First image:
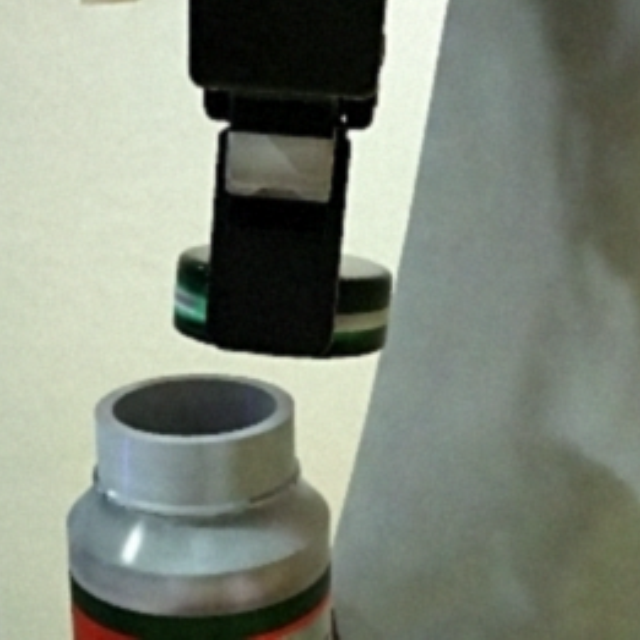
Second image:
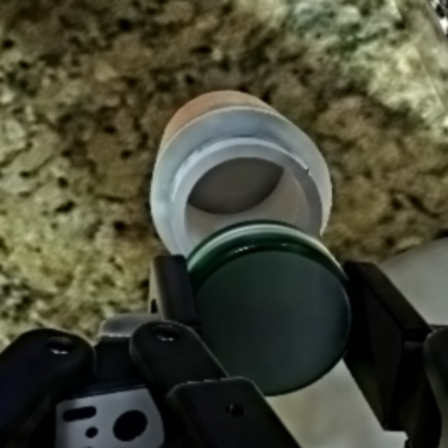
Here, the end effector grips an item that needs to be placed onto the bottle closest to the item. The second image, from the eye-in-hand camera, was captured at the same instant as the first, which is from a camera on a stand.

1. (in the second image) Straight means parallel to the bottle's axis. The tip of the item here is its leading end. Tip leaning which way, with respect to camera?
Toward the camera.
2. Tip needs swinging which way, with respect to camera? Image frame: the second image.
Away from the camera.
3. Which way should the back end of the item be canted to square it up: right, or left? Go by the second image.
It should be canted left.
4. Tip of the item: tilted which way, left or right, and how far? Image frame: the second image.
3° to the left
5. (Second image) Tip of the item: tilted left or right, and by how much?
Left by 3°
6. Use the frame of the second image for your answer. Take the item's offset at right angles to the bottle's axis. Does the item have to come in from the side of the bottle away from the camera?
Yes
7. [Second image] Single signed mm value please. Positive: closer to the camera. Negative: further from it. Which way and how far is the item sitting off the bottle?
-15.8
